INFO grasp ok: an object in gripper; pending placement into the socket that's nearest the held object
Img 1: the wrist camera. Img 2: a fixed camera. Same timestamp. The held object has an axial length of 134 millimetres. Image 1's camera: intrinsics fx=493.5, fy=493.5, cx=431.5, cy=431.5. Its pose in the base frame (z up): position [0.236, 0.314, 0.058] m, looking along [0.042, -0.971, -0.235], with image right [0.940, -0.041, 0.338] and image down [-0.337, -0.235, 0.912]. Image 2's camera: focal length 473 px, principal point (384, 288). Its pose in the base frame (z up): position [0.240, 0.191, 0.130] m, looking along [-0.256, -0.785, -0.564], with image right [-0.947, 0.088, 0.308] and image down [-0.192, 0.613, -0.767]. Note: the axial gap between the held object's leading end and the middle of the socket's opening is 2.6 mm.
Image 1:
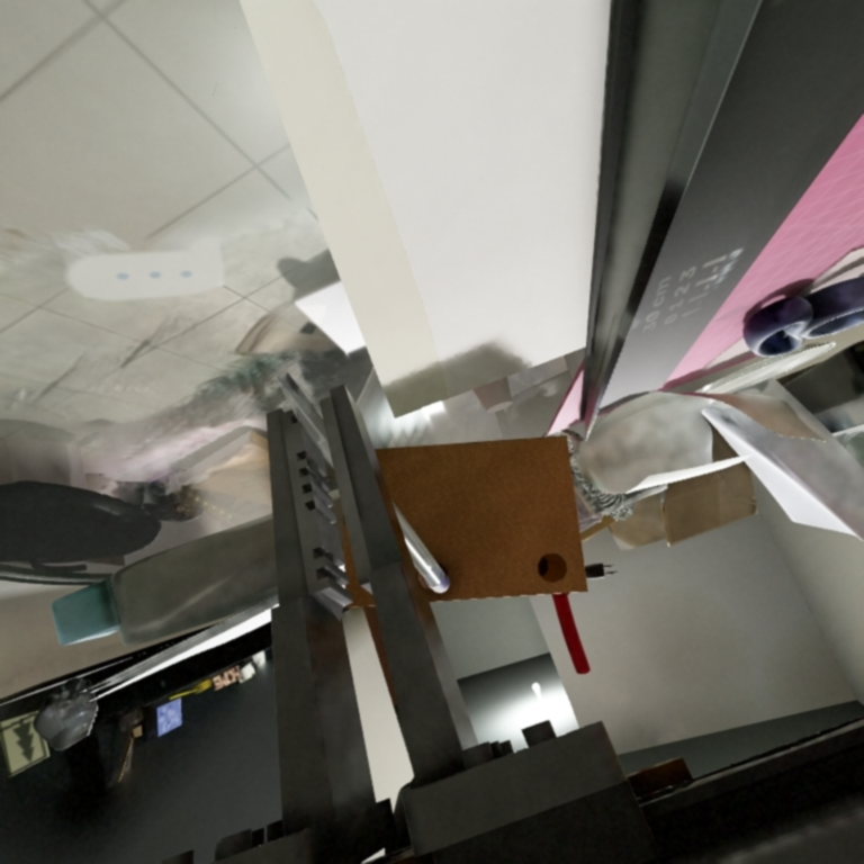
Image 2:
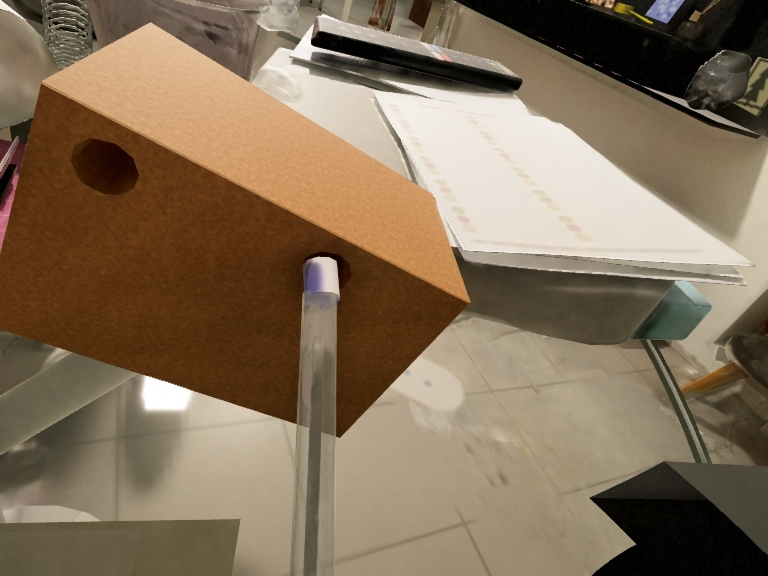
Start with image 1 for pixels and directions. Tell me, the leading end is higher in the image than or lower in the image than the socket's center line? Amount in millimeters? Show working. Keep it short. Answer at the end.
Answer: Leading end at (440, 583), socket at (433, 576)
Gap along the axis ≈ 2.6 mm
Pushed straight in, it lands at (440, 583)
Its miss has a component of 7.1 px down in the image
Scale that way ≈ 2.48 px/mm
Offset = 7.1 / 2.48 = 2.9 mm
Final answer: Lower, 2.9 mm
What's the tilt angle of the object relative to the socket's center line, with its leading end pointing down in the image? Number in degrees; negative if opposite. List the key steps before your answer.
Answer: Leading end at (440, 583)
50 mm back along its center line: (404, 537)
If it were straight, that would be at (438, 592)
The difference has a component of 55.0 px up in the image
At about 3.19 px/mm, that's 55.0 / 3.19 = 17.2 mm
Its back end leans asin(17.2 / 50) = 20° that way, so its leading end points down in the image
Final answer: 20
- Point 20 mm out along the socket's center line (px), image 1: (431, 578)
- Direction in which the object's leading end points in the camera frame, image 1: [0.26, 0.55, 0.79]
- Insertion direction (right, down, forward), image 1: [0.03, 0.24, 0.97]
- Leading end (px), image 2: (320, 264)
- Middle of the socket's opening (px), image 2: (325, 272)
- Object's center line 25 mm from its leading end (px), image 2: (317, 368)
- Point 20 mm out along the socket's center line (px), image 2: (323, 328)
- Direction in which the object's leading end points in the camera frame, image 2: [-0.04, -0.88, 0.47]
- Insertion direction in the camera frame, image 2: [-0.08, -0.61, 0.79]
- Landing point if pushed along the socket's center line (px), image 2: (320, 257)
